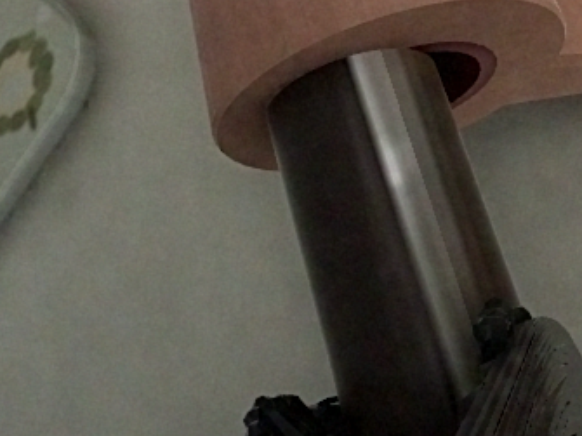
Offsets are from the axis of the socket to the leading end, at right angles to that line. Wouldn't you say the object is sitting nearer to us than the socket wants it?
Yes

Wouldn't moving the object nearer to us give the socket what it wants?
No

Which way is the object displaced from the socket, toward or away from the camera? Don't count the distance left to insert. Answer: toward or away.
toward

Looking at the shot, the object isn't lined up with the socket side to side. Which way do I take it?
Right

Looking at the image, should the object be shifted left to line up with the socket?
No

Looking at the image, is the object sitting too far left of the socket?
Yes
